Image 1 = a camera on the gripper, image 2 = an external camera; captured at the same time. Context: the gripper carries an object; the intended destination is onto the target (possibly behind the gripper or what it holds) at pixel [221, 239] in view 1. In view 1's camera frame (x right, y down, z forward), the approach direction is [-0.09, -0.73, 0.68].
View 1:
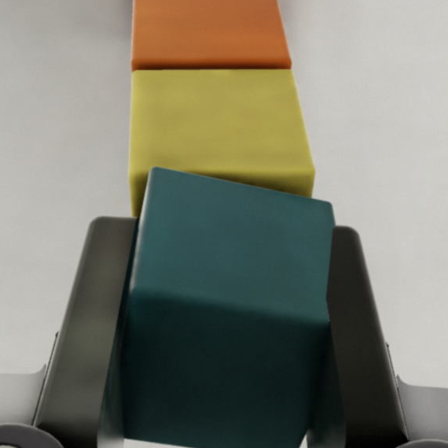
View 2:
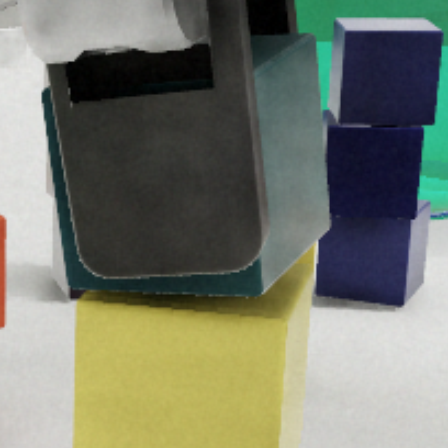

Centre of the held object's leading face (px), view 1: [223, 254]
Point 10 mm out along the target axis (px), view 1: [225, 290]
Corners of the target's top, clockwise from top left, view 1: [126, 173], [318, 169], [299, 294], [137, 300]
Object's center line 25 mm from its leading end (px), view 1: [221, 384]
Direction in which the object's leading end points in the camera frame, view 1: [-0.02, -0.63, 0.77]
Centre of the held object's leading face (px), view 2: [201, 260]
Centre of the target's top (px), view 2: [198, 280]
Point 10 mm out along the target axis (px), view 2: [202, 203]
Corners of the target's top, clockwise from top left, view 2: [122, 246], [315, 262], [288, 321], [72, 300]
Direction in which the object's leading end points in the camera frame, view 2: [0.16, 0.93, 0.34]
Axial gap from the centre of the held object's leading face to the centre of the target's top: 2.7 mm
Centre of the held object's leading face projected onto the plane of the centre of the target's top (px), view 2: [200, 280]
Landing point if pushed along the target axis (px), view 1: [221, 240]
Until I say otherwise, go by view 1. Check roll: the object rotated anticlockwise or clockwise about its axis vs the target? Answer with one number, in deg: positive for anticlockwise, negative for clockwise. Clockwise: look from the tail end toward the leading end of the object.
-12
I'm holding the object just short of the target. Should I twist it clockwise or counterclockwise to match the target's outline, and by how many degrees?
Counterclockwise, 12 degrees.
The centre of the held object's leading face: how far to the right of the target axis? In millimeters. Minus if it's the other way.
0.0
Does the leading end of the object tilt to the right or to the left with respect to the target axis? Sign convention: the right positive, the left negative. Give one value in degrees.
4
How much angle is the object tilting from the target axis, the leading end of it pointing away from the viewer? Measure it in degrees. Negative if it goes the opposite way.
8
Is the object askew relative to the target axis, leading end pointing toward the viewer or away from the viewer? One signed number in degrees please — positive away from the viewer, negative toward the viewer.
8
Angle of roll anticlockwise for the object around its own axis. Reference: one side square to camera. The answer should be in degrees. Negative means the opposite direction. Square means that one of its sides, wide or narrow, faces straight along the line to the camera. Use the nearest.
-13
